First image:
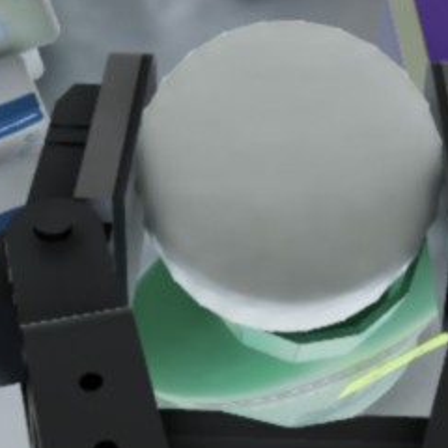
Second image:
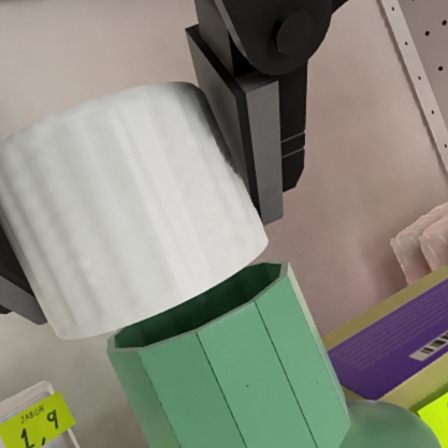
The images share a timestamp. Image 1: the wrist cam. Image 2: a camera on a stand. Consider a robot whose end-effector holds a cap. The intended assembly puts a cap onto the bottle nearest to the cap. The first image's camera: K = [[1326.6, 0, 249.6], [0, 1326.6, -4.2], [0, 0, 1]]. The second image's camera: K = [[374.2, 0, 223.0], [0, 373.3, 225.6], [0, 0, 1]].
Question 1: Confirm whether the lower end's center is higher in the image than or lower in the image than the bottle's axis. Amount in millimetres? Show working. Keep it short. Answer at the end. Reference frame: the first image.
Lower end at x=284, y=199, bottle at x=309, y=226
Gap along the axis ≈ 5.5 mm
Pushed straight on, it lands at x=283, y=206
Its miss has a component of 20.4 px toward the top of the picture
Scale that way ≈ 6.12 px/mm
Offset = 20.4 / 6.12 = 3.3 mm
Final answer: 3.3 mm higher
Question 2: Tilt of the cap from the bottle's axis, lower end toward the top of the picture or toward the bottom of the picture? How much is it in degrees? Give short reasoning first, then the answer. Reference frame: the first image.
Lower end at x=284, y=199
30 mm back along its center line: x=290, y=167
If it were straight, that would be at x=291, y=151
The difference has a component of 15.8 px toward the bottom of the picture
At about 7.11 px/mm, that's 15.8 / 7.11 = 2.2 mm
Its rear end leans asin(2.2 / 30) = 4° that way, so its lower end points toward the top of the picture
Final answer: 4 deg up
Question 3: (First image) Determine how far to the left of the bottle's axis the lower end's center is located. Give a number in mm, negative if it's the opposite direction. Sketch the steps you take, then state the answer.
Lower end at x=284, y=199, bottle at x=309, y=226
Gap along the axis ≈ 5.5 mm
Pushed straight on, it lands at x=283, y=206
Its miss has a component of 26.6 px to the left
Scale that way ≈ 6.16 px/mm
Offset = 26.6 / 6.16 = 4.3 mm
Final answer: 4.3
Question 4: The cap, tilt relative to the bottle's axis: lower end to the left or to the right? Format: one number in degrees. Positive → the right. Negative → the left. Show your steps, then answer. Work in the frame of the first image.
Lower end at x=284, y=199
30 mm back along its center line: x=290, y=167
If it were straight, that would be at x=291, y=151
The difference has a component of 0.5 px to the left
At about 7.27 px/mm, that's 0.5 / 7.27 = 0.1 mm
Its rear end leans asin(0.1 / 30) = 0° that way
Final answer: 0
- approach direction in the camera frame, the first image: [-0.01, 0.36, 0.93]
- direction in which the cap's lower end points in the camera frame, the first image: [-0.01, 0.29, 0.96]
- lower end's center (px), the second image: x=166, y=280
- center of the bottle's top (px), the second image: x=198, y=300
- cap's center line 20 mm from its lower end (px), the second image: x=124, y=187
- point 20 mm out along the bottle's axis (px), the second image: x=156, y=204
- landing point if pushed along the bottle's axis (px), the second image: x=177, y=305
